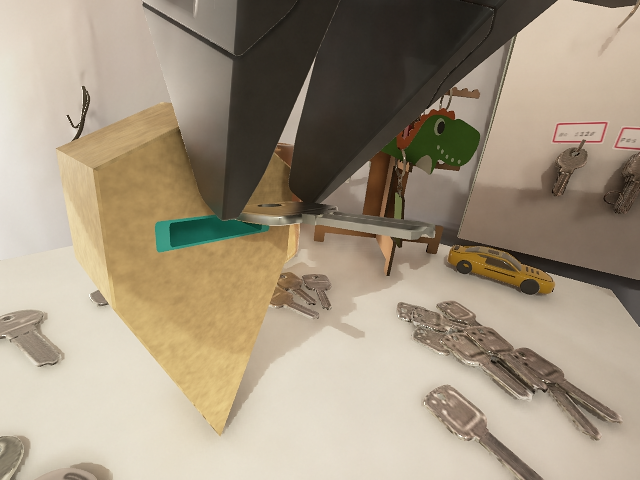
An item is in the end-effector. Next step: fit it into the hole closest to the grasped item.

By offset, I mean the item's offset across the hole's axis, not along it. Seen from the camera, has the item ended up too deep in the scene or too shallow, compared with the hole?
Too deep

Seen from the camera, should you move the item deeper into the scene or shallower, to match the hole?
Shallower
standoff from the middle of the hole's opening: 7.0 mm

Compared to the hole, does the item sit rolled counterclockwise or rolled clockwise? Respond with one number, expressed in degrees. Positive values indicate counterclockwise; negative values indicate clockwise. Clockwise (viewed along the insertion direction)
1
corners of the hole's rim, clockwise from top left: (169, 223), (262, 211), (261, 230), (170, 247)

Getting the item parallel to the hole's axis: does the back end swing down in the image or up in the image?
down
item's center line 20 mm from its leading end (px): (312, 215)

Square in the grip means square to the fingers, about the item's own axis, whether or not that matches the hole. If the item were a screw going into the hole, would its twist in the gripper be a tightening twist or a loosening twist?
It would be a tightening twist of 2 degrees.

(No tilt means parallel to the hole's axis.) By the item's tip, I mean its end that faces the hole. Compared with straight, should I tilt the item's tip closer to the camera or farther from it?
Closer to the camera.

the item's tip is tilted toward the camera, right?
no
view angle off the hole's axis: 36 deg
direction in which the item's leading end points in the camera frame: [-0.76, -0.16, 0.64]
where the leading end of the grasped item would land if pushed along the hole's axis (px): (241, 201)
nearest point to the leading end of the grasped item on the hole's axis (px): (237, 234)
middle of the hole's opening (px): (222, 227)

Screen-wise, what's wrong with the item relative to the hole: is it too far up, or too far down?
It's too far up on the screen.

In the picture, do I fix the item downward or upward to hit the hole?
Fix it downward in the picture.
